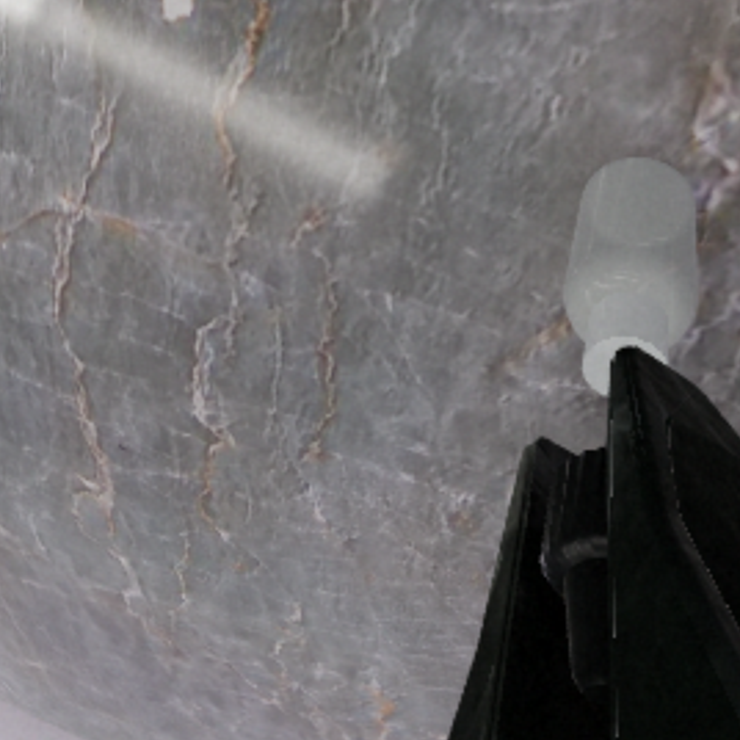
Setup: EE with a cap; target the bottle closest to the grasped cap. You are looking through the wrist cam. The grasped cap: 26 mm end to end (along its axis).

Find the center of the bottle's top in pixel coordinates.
[625, 369]
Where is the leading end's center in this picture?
[617, 491]
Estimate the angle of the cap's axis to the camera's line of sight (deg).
50
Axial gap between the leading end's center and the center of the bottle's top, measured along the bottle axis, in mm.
23.5 mm
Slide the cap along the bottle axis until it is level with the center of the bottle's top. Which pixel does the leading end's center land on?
[627, 354]
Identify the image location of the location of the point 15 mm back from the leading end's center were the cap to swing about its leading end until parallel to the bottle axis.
[610, 603]
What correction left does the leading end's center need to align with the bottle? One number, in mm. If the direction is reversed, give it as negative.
0.2
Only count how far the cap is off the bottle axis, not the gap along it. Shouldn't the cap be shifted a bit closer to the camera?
No
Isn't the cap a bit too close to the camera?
Yes
